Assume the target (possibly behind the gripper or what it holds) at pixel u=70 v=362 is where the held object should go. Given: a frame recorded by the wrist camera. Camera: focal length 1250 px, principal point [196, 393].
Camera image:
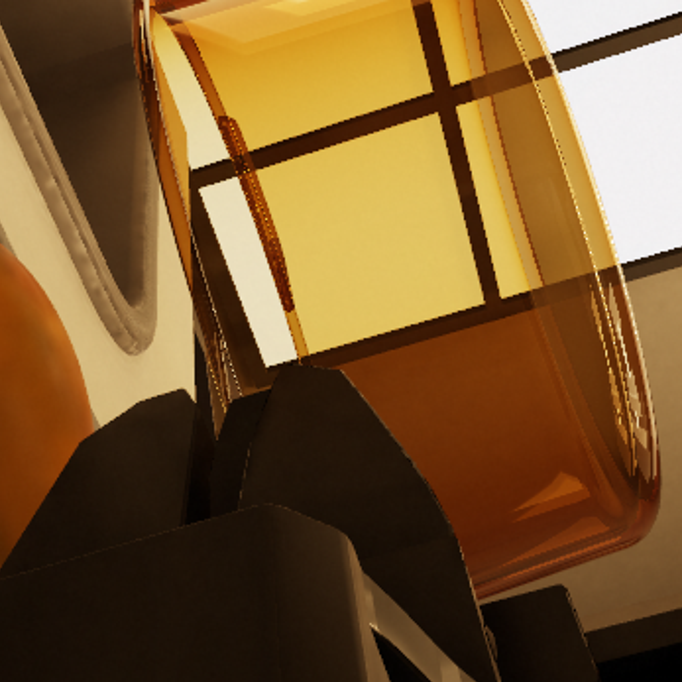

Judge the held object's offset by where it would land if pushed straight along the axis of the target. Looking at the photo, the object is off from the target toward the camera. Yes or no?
Yes
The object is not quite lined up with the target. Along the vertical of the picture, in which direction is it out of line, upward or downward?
Downward
